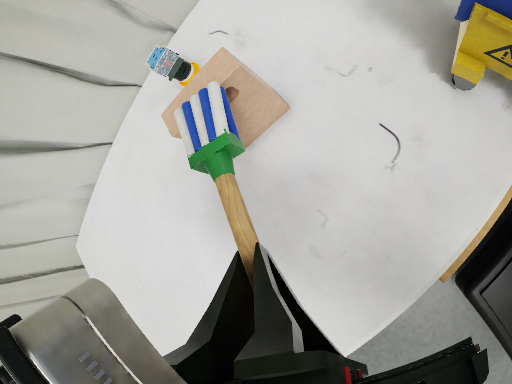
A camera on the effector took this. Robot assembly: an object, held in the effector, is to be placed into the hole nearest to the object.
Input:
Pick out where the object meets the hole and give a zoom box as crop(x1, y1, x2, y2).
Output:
crop(110, 0, 420, 310)
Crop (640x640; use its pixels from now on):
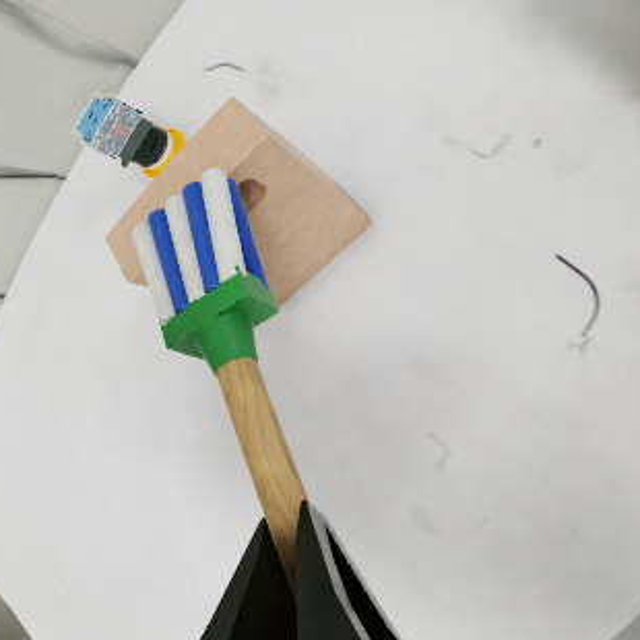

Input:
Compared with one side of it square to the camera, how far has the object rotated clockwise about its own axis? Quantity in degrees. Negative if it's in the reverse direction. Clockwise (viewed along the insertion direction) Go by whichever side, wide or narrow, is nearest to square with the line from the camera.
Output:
-28

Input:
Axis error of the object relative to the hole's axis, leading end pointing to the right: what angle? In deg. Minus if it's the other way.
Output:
+11

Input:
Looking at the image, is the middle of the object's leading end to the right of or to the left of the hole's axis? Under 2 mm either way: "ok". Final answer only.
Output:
Left

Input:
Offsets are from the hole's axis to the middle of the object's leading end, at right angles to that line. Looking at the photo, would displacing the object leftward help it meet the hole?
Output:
No

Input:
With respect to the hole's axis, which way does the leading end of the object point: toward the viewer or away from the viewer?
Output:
Away

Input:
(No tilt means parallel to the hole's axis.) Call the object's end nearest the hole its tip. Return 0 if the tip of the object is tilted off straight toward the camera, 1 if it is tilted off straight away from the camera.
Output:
1

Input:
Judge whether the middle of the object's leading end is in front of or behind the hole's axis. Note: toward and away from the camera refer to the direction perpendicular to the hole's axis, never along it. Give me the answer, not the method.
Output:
In front

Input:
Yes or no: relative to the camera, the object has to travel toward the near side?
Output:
No
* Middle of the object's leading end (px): (182, 206)
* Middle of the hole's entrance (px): (224, 218)
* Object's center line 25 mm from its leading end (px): (199, 259)
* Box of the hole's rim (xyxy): [182, 178, 266, 255]
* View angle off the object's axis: 48 deg
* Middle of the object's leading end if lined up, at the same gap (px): (236, 236)
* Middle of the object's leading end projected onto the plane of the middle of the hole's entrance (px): (170, 188)
